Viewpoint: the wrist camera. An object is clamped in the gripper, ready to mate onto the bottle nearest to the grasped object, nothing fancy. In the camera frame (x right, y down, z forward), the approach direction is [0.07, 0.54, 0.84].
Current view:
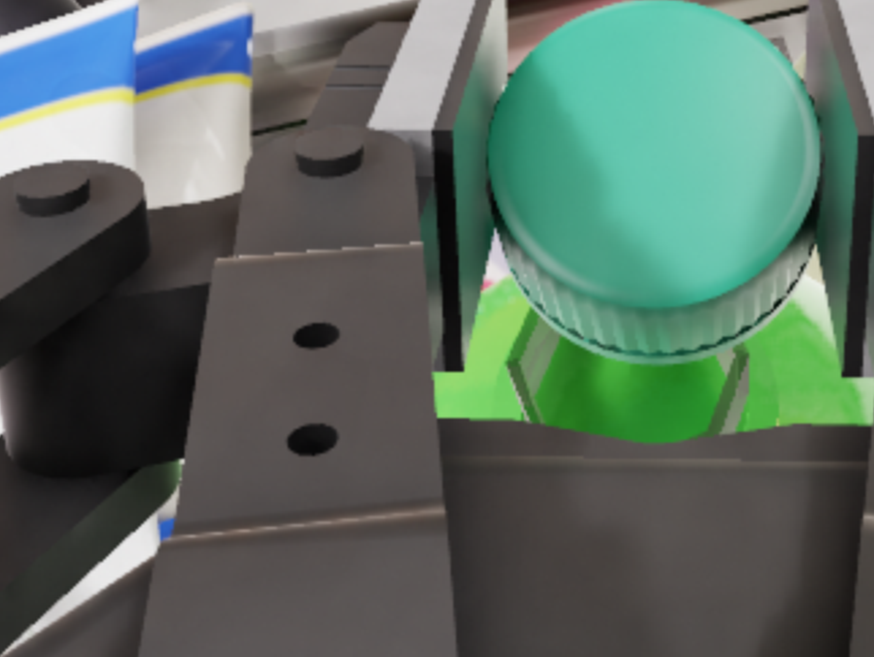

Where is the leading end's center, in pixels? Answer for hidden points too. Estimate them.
(657, 206)
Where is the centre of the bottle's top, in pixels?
(627, 357)
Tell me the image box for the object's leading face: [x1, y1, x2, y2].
[498, 62, 817, 364]
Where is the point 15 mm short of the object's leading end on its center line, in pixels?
(653, 149)
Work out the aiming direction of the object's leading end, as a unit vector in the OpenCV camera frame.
[0.05, 0.44, 0.90]
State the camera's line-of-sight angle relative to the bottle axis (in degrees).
21°
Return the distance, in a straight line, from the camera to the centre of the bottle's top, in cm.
17.3 cm
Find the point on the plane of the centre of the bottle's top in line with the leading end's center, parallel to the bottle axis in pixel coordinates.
(665, 293)
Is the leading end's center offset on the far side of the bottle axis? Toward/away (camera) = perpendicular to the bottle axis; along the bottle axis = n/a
Yes
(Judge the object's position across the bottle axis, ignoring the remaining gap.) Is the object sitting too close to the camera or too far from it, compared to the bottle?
Too far
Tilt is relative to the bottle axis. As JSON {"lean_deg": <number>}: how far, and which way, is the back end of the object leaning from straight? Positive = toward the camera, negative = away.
{"lean_deg": 6}
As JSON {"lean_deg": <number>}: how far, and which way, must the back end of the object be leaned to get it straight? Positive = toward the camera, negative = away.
{"lean_deg": -6}
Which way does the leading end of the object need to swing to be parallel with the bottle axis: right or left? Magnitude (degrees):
0°
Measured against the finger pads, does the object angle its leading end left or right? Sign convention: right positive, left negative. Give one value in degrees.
2
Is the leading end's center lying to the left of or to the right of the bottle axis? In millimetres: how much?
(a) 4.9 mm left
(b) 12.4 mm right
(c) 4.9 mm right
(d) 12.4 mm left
c
